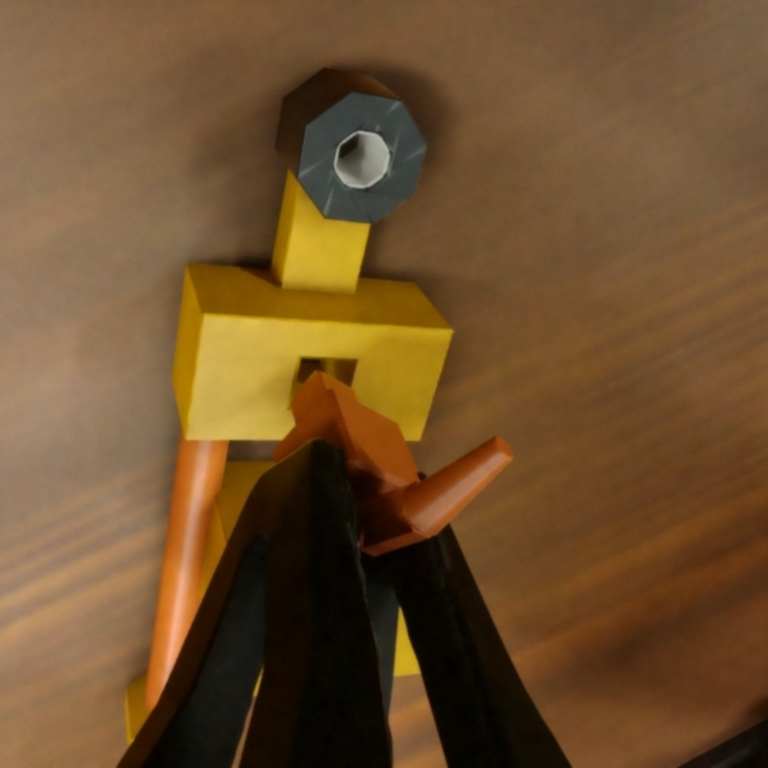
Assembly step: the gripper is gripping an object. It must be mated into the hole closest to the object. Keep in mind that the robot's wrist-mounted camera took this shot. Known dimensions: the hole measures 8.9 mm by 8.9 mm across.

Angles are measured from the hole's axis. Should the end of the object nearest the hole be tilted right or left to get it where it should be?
left
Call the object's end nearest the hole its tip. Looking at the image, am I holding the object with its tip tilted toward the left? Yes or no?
No
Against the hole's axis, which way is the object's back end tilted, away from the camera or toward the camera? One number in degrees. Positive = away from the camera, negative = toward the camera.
3
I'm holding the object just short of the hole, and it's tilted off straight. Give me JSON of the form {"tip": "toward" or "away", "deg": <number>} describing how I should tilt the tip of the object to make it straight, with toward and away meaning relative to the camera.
{"tip": "away", "deg": 3}
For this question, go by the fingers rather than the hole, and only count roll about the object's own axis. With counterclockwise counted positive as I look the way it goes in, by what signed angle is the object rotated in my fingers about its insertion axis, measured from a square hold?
-6°
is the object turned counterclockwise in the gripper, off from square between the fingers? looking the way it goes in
no
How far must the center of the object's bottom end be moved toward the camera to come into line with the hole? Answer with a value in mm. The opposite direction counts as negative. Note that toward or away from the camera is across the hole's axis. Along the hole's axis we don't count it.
-1.6
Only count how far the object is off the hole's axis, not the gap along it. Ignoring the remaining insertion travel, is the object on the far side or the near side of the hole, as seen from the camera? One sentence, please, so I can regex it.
It is on the near side.
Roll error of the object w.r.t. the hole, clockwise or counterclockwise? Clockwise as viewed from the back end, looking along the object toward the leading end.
Clockwise
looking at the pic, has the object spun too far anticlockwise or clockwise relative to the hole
clockwise
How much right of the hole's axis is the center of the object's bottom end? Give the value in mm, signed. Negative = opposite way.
-0.7
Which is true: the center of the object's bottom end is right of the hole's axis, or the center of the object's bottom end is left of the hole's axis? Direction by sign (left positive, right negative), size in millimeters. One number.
0.7
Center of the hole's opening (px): x=322, y=384
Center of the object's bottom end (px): x=318, y=386
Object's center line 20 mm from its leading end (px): x=344, y=466
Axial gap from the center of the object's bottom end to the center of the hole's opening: 2.4 mm
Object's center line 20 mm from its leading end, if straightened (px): x=352, y=457
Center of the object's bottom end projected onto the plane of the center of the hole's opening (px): x=315, y=379
